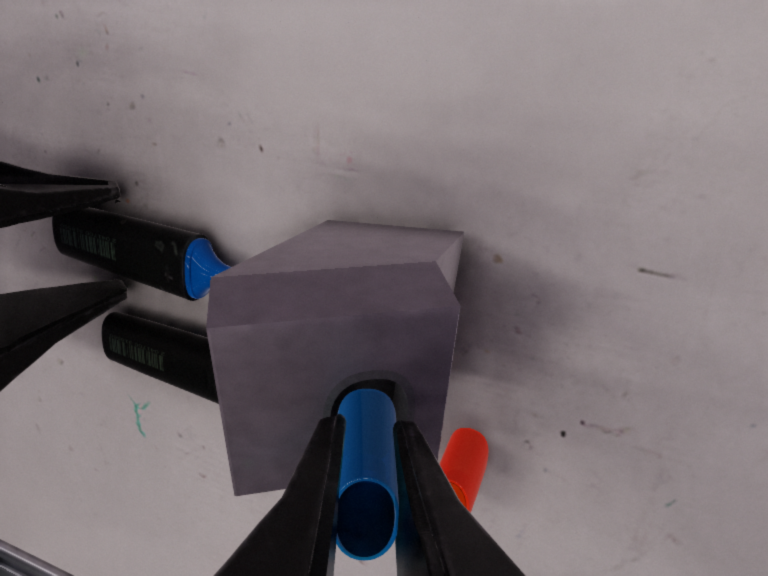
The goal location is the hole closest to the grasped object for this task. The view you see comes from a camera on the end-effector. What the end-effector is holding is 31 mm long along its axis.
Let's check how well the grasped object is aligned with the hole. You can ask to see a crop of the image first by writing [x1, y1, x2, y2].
[230, 326, 480, 576]
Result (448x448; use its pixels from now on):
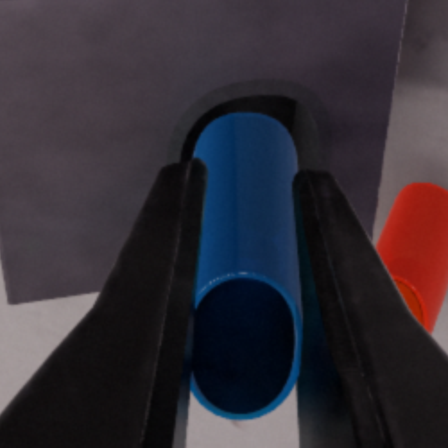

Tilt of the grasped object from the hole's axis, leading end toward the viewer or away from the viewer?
away

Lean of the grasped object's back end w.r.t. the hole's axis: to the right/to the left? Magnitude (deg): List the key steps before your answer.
Leading end at (244, 183)
30 mm back along its center line: (242, 345)
If it were straight, that would be at (286, 361)
The difference has a component of 39.2 px to the left
At about 7.98 px/mm, that's 39.2 / 7.98 = 4.9 mm
Its back end leans asin(4.9 / 30) = 9° that way, so its leading end points to the right
Answer: left, 9°

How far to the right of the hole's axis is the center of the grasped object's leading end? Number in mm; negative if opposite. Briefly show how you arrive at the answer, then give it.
Leading end at (244, 183), hole at (249, 173)
Gap along the axis ≈ 3.5 mm
Pushed straight in, it lands at (240, 167)
Its miss has a component of 7.0 px to the left
Scale that way ≈ 6.46 px/mm
Offset = 7.0 / 6.46 = 1.1 mm
Answer: -1.1

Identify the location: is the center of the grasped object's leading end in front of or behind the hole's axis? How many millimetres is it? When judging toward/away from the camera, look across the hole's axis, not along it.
in front, 2.0 mm

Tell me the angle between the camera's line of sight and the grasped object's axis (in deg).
41°

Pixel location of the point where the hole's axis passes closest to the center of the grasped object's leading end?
(253, 190)
